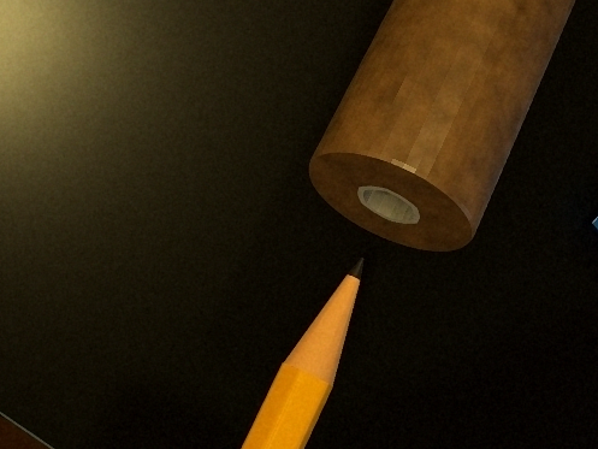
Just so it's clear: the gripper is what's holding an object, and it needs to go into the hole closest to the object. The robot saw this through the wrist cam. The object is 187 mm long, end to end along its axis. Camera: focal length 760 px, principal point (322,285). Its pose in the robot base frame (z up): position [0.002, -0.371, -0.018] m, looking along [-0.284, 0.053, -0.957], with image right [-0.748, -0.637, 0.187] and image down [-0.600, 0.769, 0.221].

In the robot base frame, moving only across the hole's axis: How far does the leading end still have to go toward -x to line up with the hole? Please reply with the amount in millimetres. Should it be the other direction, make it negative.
1.6
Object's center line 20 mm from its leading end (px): (297,395)
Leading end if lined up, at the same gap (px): (359,267)
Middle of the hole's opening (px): (388,205)
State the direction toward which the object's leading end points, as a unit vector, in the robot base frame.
[0.17, -0.95, -0.27]
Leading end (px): (362,258)
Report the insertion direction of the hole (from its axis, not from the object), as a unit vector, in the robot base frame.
[0.13, -0.92, -0.38]
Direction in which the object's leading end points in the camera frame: [0.43, -0.89, 0.16]
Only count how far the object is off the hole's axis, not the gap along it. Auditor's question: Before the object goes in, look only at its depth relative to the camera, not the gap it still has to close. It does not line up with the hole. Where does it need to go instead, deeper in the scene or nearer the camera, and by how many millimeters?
Deeper in the scene, 4.1 mm
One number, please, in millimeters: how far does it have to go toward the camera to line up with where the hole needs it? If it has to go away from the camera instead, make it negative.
-4.1 mm
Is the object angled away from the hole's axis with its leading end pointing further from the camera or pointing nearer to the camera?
Nearer
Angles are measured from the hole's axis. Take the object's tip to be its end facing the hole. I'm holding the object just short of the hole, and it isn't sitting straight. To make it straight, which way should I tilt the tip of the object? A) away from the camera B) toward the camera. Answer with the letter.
A
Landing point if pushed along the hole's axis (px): (393,194)
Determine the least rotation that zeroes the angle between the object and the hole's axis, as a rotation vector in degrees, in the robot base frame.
[6, 2, -2]
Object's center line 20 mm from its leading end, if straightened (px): (298,394)
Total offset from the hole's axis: 4.1 mm
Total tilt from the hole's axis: 6.9°
